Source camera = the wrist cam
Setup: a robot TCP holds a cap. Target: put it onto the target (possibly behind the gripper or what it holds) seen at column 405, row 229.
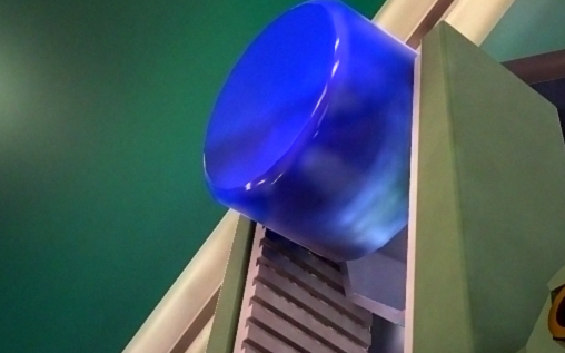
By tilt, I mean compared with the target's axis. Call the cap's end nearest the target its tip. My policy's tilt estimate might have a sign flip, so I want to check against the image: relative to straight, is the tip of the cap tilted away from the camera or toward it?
The tip is tilted toward the camera.
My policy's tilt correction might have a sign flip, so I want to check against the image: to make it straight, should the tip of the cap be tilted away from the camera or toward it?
The tip should be tilted away from the camera.
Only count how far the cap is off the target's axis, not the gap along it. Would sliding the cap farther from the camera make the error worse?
Yes
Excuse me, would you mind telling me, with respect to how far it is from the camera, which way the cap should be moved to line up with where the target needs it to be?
Nearer the camera
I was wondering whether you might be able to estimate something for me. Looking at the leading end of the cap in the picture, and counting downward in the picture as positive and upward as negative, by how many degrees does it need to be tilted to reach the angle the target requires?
-3°
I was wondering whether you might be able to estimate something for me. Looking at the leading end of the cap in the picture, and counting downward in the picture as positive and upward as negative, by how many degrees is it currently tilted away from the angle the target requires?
+3°
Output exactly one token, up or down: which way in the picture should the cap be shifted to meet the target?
down
